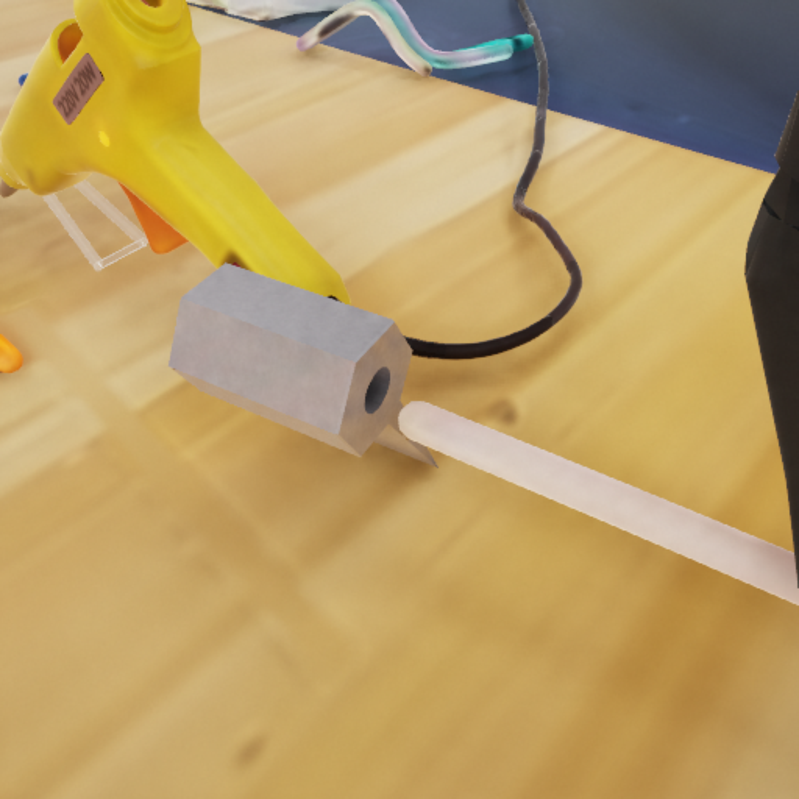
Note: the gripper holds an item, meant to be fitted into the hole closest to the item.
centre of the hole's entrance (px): (377, 390)
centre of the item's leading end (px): (401, 413)
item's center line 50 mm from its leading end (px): (649, 519)
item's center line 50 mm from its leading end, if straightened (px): (651, 510)
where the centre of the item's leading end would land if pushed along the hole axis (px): (384, 407)
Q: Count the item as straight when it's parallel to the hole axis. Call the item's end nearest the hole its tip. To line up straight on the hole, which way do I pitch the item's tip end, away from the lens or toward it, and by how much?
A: Away from the lens, 1.8°
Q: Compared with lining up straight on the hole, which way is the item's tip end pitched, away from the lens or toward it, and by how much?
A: Toward the lens, 1.8°
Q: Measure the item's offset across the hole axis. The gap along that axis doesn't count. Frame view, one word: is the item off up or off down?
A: down
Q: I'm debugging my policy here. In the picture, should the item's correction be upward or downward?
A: Upward
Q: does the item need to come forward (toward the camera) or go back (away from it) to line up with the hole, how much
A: forward, 6.2 mm
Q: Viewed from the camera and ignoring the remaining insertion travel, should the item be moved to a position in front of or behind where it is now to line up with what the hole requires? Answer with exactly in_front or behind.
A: in_front
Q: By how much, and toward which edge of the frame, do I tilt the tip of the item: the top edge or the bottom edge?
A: 1.9° toward the bottom edge
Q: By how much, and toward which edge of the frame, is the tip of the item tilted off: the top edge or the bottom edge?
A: 1.9° toward the top edge
